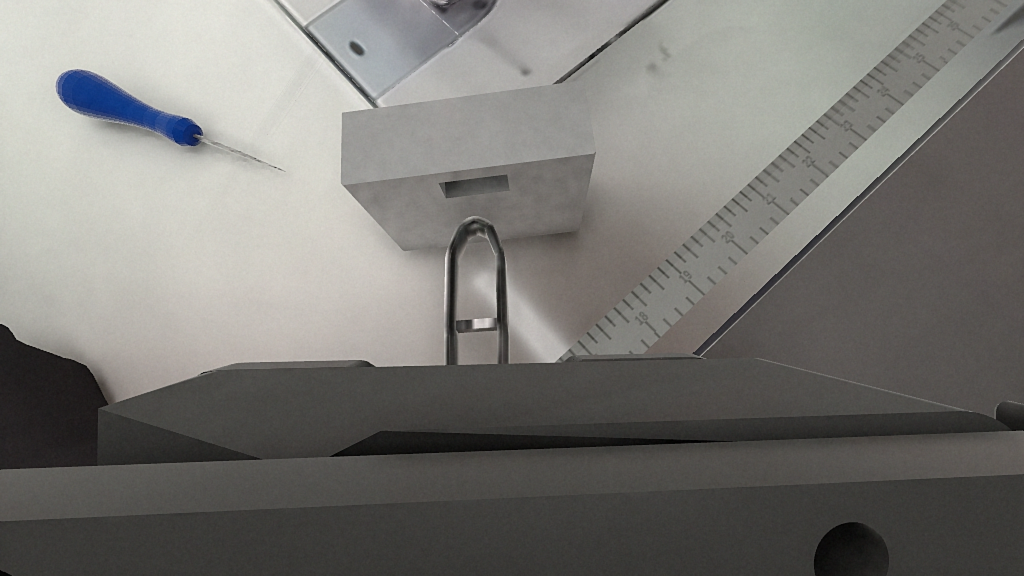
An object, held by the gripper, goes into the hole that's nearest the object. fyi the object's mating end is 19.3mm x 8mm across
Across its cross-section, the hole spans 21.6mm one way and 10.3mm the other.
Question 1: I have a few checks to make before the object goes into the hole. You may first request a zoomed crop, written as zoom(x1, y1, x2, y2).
zoom(340, 100, 630, 390)
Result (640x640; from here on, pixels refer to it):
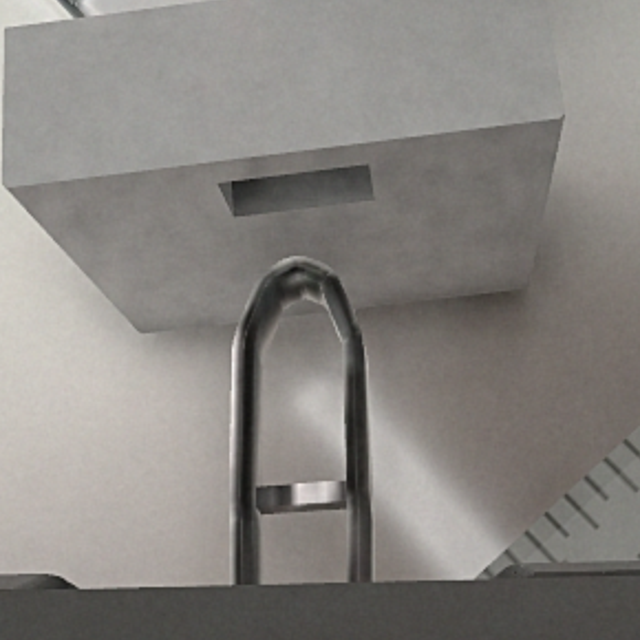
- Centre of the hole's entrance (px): (298, 191)
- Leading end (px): (301, 269)
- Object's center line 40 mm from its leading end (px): (298, 516)
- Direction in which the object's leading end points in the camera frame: [-0.02, -0.93, 0.38]
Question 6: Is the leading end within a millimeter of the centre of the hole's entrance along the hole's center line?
No
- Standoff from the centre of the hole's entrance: 6.7 mm
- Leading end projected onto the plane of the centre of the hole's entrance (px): (298, 230)
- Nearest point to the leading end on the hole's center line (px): (301, 233)
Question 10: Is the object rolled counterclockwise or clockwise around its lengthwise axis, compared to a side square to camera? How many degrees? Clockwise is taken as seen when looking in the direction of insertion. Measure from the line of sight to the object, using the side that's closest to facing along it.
Counterclockwise, 10.0°
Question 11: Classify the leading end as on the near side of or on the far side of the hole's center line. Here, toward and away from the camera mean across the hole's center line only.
Far side
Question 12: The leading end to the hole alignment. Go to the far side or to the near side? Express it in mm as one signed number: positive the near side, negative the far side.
12.1
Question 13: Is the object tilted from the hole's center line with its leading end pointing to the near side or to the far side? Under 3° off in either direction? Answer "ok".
Far side
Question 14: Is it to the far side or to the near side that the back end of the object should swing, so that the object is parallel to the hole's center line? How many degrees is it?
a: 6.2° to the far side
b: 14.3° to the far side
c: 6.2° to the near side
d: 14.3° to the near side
a
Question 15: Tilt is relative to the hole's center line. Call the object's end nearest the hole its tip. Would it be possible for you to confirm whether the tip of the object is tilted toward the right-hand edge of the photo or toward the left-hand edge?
It is tilted toward the right-hand edge.
